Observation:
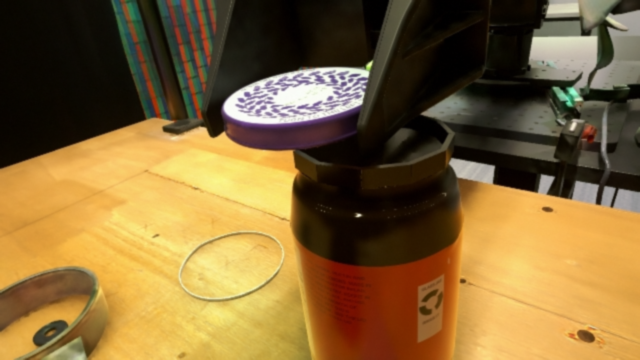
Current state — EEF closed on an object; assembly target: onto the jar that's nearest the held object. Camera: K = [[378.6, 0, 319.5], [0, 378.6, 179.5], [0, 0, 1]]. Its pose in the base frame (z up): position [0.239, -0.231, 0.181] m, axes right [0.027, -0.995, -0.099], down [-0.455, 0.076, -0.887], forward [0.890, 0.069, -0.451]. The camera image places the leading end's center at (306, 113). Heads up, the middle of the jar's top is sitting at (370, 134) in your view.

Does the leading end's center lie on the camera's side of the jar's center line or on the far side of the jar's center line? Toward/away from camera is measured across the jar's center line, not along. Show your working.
Leading end at (306, 113), jar at (370, 134)
Gap along the axis ≈ 6.5 mm
Pushed straight on, it lands at (308, 128)
Its miss has a component of 11.6 px away from the camera
Scale that way ≈ 0.86 px/mm
Offset = 11.6 / 0.86 = 13.5 mm
Answer: far side

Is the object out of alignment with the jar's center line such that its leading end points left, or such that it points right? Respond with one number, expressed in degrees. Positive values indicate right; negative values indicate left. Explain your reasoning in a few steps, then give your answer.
Leading end at (306, 113)
10 mm back along its center line: (302, 89)
If it were straight, that would be at (303, 88)
The difference has a component of 1.0 px left
At about 2.53 px/mm, that's 1.0 / 2.53 = 0.4 mm
Its top leans asin(0.4 / 10) = 2° that way, so its leading end points right
Answer: 2

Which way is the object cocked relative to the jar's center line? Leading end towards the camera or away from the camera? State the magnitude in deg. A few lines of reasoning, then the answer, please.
Leading end at (306, 113)
10 mm back along its center line: (302, 89)
If it were straight, that would be at (303, 88)
The difference has a component of 0.5 px towards the camera
At about 0.63 px/mm, that's 0.5 / 0.63 = 0.8 mm
Its top leans asin(0.8 / 10) = 5° that way, so its leading end points away from the camera
Answer: away, 5°

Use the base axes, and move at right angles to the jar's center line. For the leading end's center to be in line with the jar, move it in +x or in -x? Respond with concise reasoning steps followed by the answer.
Move right ≈ 24.1 mm, along [0.01, -1.00, 0.00]
Move away from the camera ≈ -13.5 mm, along [1.00, 0.01, 0.00]
x: 24.1 × 0.01 + -13.5 × 1.0 = -13.3 mm
Answer: -x

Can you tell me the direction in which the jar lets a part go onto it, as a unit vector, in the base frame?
[0.00, 0.00, -1.00]

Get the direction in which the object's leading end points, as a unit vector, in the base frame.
[0.07, -0.04, -1.00]

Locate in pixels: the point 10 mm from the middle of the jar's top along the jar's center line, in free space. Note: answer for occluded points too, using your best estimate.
(369, 108)

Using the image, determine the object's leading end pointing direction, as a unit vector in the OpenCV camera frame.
[0.14, 0.85, 0.51]

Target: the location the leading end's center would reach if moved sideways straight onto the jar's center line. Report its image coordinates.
(369, 118)
